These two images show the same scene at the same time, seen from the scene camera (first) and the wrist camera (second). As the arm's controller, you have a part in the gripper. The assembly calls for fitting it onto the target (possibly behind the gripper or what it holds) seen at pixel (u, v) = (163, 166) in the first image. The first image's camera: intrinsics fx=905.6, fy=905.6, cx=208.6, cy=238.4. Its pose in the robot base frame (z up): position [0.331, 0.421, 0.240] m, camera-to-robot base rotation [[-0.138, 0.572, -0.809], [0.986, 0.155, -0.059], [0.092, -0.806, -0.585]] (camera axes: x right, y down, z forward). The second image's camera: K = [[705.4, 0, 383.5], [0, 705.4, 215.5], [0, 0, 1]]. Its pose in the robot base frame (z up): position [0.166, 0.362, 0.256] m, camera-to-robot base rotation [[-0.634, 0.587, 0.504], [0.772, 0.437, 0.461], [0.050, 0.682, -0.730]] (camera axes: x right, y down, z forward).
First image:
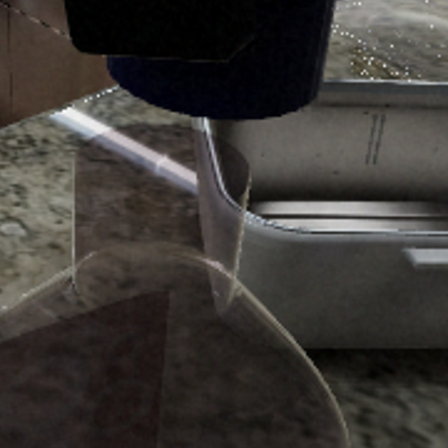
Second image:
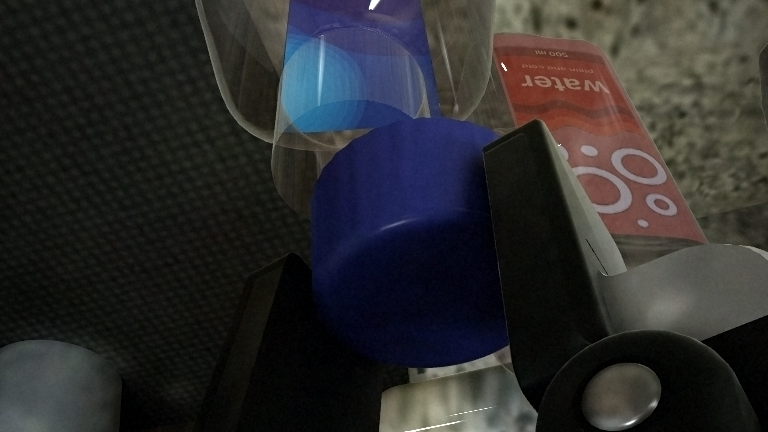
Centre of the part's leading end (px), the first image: [214, 67]
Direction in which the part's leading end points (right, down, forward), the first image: [-0.11, 0.80, 0.58]
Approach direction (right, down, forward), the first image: [-0.09, 0.81, 0.59]
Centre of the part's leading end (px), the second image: [422, 208]
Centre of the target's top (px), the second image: [355, 170]
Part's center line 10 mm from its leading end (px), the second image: [430, 261]
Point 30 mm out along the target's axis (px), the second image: [360, 324]
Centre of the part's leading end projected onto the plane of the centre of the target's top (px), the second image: [415, 152]
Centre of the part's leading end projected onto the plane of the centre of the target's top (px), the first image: [206, 144]
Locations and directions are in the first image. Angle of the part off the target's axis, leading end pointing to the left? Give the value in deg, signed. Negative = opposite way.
1
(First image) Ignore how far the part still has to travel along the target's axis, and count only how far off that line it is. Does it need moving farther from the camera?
No.
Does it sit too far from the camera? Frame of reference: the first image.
Yes.
